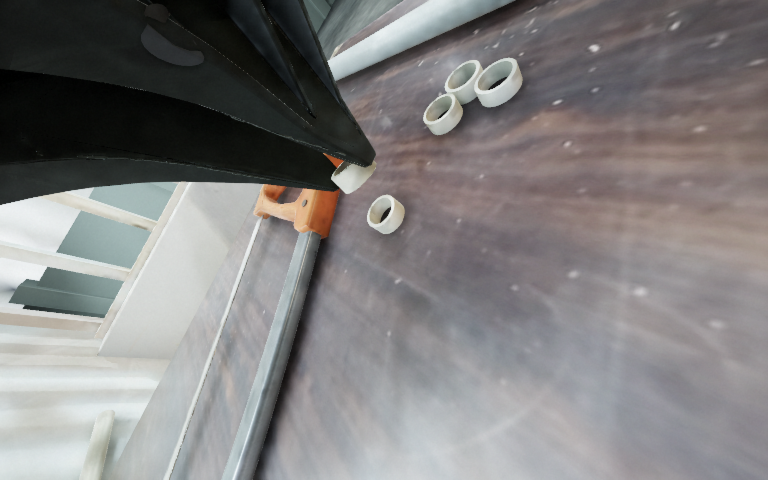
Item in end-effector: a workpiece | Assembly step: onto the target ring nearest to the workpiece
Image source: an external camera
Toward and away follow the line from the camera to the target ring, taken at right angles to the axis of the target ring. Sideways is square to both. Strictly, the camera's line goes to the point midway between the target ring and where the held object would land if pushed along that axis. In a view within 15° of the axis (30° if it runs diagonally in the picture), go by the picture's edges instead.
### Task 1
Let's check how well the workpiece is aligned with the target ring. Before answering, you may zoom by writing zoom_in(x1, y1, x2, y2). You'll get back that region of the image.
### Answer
zoom_in(310, 120, 440, 250)
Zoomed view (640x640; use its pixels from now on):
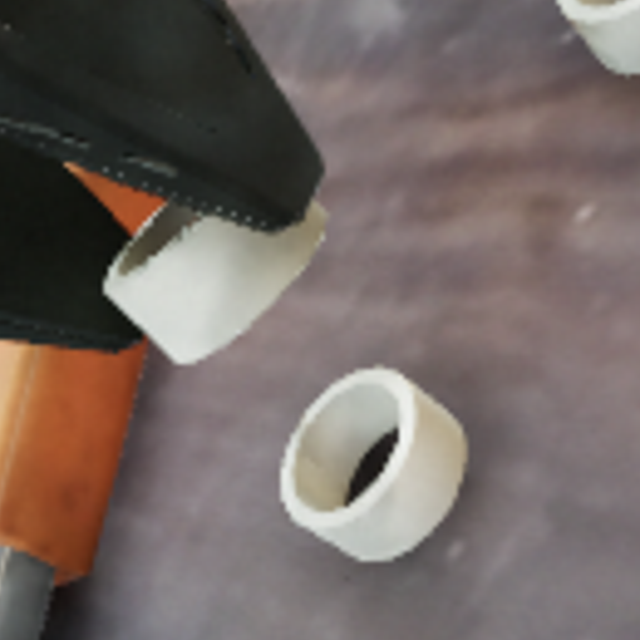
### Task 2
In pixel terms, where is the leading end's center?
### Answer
(250, 287)
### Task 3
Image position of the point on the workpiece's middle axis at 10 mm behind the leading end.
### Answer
(180, 212)
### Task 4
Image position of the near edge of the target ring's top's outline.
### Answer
(391, 482)
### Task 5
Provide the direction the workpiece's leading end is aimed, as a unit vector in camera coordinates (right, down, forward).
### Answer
[0.64, 0.61, 0.46]
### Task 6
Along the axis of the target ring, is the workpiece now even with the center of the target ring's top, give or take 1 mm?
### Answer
No
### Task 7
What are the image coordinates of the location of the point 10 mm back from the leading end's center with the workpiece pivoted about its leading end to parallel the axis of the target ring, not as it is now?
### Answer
(176, 231)
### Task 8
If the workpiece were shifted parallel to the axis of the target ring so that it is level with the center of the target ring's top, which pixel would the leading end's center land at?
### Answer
(405, 404)
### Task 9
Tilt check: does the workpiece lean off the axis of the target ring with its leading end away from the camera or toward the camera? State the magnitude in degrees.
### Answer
Toward, 15°
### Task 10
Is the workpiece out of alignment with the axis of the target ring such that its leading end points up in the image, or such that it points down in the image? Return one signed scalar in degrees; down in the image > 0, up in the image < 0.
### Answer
10
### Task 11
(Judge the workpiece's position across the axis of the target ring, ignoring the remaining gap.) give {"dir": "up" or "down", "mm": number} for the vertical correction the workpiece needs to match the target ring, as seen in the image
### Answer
{"dir": "down", "mm": 8.0}
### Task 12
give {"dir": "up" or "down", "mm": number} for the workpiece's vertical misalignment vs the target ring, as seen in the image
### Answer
{"dir": "up", "mm": 8.0}
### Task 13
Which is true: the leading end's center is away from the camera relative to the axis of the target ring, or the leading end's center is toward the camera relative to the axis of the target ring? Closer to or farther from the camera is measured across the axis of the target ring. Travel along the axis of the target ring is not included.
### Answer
Toward
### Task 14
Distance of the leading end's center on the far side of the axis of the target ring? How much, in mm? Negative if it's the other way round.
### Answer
-4.7
